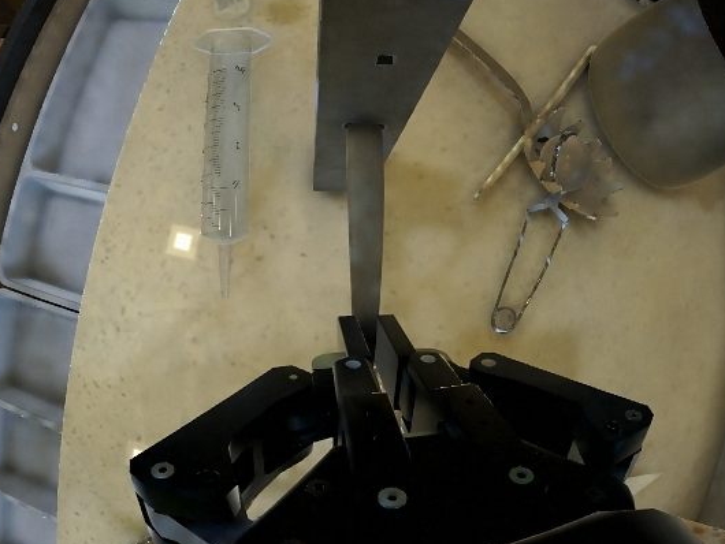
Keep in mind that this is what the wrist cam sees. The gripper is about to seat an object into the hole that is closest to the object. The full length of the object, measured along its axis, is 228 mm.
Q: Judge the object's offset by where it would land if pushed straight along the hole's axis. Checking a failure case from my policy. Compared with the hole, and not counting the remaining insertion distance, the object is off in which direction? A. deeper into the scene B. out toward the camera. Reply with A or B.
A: B

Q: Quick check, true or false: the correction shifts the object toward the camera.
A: False

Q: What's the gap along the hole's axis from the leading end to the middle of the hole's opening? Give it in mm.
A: 0.2 mm

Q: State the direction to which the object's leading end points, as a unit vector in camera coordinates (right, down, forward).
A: [0.00, -1.00, -0.01]

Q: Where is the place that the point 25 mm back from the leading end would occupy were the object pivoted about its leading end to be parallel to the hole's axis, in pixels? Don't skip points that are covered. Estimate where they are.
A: (365, 183)

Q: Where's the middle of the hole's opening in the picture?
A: (364, 126)

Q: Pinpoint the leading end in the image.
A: (364, 123)

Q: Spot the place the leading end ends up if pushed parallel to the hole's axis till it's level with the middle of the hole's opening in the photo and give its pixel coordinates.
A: (364, 122)

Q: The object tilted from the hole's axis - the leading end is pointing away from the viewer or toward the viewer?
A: toward

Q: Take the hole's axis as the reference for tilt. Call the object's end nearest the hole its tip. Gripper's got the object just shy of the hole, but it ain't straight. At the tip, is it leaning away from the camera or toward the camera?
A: Toward

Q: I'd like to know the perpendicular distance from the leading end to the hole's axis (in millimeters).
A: 4.0
